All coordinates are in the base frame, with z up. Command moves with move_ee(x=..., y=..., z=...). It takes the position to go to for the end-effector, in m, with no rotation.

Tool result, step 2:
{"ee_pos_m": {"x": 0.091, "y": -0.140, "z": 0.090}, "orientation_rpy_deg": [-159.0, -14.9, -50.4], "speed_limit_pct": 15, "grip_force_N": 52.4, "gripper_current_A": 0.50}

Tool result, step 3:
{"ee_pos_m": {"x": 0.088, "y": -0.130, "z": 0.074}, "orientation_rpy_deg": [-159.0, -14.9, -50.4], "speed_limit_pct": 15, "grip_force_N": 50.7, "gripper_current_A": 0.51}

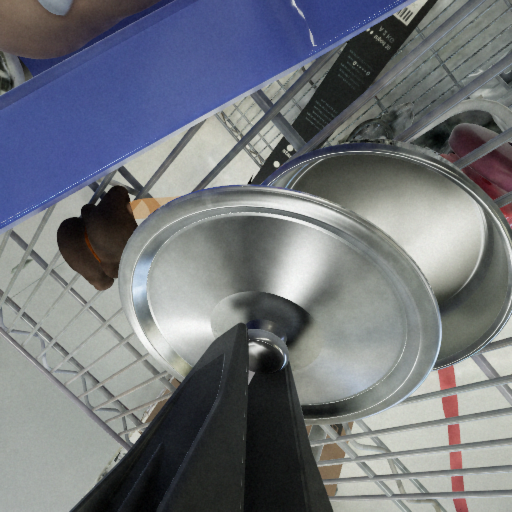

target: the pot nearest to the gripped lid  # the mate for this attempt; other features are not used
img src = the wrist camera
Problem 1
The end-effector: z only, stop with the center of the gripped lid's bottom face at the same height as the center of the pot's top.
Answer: move_ee(x=0.088, y=-0.130, z=0.039)
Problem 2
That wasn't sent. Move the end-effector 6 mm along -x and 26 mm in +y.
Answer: move_ee(x=0.082, y=-0.104, z=0.074)
